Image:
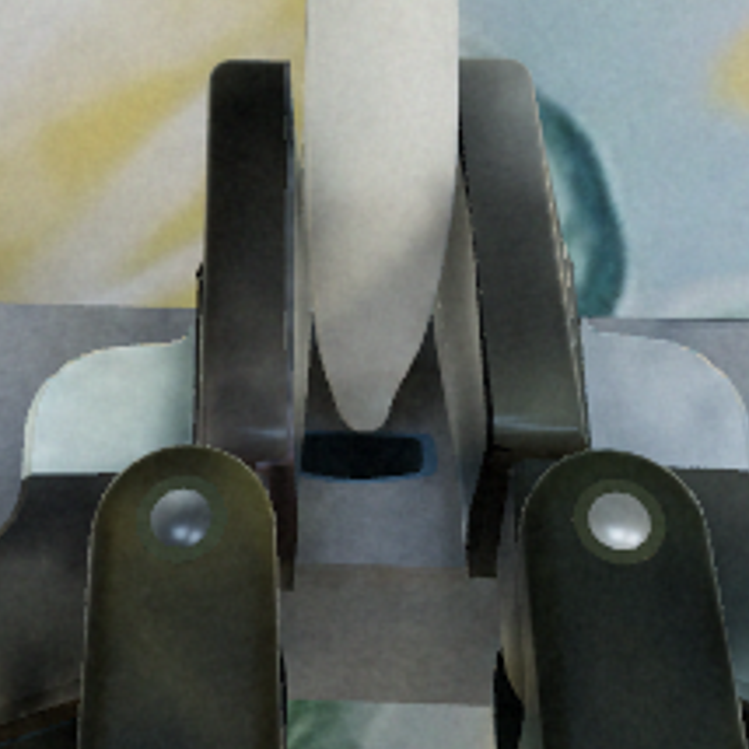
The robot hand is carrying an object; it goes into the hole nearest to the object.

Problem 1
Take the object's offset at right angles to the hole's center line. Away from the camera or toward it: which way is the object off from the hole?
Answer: away

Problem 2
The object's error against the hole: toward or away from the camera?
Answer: Away

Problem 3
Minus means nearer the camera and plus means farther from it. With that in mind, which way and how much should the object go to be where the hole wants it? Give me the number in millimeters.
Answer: -2.5 mm

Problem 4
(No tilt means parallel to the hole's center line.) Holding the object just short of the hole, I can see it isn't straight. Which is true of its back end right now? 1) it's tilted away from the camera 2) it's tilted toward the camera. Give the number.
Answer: 1

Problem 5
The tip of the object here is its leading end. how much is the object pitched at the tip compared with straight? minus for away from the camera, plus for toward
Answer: +5°
